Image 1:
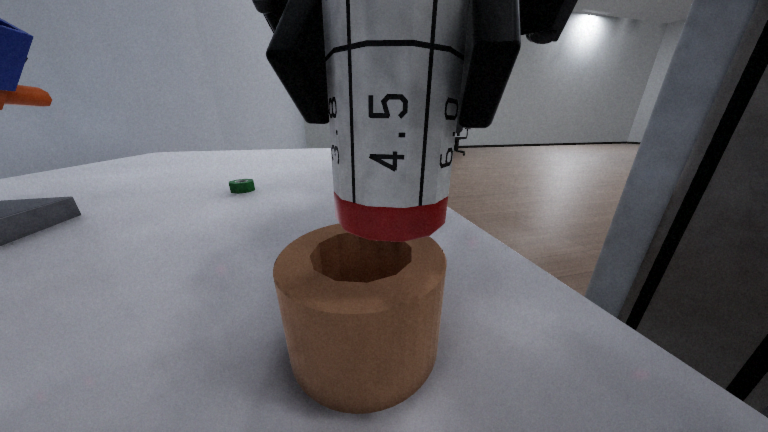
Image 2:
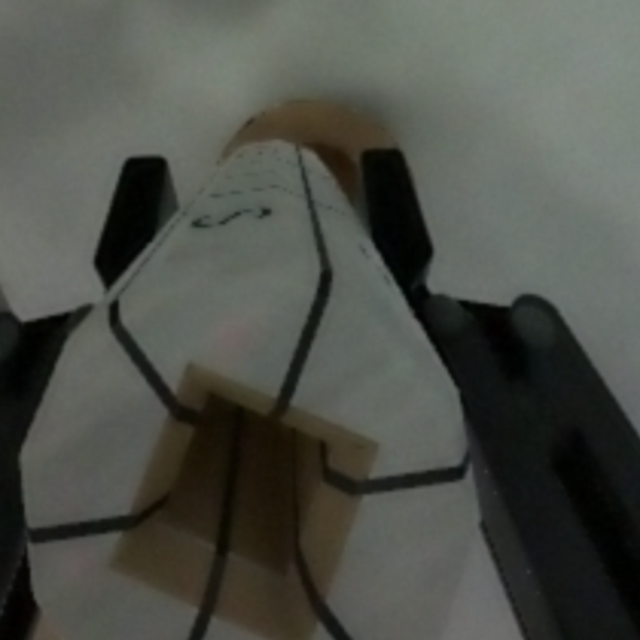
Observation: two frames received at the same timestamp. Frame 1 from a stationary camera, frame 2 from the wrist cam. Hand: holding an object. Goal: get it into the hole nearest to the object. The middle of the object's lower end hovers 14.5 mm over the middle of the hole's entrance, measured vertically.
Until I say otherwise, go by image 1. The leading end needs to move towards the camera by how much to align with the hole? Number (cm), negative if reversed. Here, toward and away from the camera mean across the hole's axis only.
-0.73
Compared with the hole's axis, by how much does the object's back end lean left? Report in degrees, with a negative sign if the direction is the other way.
-1
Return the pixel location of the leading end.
(390, 219)
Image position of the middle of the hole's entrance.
(362, 251)
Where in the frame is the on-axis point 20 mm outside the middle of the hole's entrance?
(359, 194)
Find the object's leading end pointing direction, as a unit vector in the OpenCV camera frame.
[-0.02, 0.93, 0.36]
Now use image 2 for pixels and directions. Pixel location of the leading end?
(272, 201)
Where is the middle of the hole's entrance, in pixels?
(313, 206)
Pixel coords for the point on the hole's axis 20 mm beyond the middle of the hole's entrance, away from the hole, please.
(320, 227)
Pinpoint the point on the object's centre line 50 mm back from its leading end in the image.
(264, 288)
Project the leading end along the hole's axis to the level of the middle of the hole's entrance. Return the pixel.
(272, 189)
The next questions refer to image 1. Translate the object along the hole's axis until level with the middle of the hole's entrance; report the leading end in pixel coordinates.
(389, 262)
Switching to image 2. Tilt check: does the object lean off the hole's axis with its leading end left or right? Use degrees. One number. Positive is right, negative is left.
1
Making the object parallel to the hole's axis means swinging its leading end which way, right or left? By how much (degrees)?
left, 1 deg
